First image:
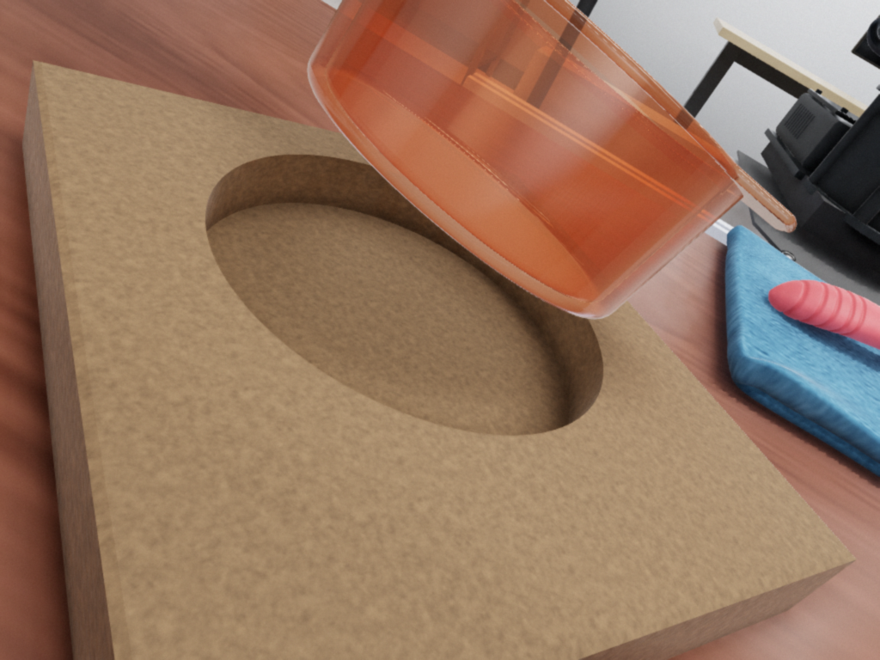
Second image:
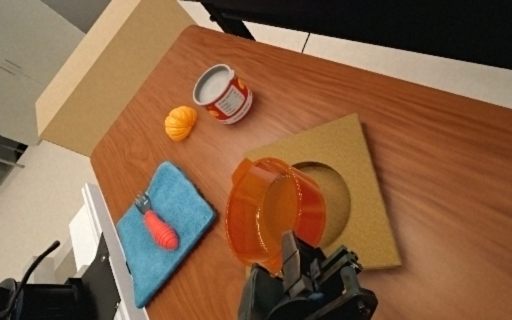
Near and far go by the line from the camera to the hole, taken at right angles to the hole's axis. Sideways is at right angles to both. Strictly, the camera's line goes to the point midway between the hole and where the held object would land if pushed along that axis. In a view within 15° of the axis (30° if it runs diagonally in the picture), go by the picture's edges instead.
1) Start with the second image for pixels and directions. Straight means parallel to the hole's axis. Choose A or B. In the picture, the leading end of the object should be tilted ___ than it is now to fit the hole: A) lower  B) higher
A
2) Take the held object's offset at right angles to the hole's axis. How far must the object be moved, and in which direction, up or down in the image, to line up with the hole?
16.2 mm up
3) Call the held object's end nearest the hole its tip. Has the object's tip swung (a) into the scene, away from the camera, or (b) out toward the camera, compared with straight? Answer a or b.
b
